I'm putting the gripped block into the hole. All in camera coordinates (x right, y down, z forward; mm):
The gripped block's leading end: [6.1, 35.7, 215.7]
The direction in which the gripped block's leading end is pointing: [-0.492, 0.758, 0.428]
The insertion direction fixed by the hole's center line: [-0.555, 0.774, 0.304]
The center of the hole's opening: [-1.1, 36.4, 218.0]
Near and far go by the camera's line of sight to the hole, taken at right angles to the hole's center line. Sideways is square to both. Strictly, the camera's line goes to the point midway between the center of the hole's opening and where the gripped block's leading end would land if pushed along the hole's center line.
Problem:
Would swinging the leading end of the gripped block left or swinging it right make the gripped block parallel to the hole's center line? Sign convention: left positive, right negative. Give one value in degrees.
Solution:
2
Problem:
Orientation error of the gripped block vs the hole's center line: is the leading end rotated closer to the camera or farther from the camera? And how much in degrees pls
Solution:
farther, 8°
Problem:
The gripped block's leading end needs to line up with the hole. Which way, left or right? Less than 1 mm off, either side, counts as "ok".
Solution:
left
